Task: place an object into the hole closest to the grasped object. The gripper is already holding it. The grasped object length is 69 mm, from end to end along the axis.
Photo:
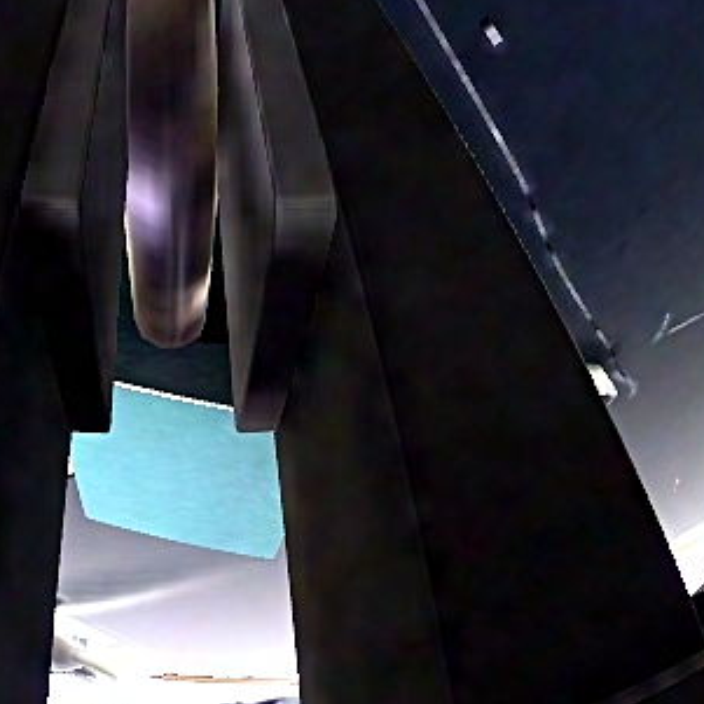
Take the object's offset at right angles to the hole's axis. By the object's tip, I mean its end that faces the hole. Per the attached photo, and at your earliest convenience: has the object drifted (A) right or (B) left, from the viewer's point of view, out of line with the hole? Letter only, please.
B

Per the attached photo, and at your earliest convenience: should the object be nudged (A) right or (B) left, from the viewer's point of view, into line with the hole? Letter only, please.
A

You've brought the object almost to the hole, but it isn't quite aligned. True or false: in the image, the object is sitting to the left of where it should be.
True

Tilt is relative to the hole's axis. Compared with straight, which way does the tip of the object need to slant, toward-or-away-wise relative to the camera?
Toward the camera

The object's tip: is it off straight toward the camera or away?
Away, by 8°.

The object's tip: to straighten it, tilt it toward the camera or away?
Toward, by 8°.

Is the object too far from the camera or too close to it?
Too close to the camera, by 3 mm.

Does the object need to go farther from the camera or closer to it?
Farther from the camera, by 3 mm.

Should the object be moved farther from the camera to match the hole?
Yes
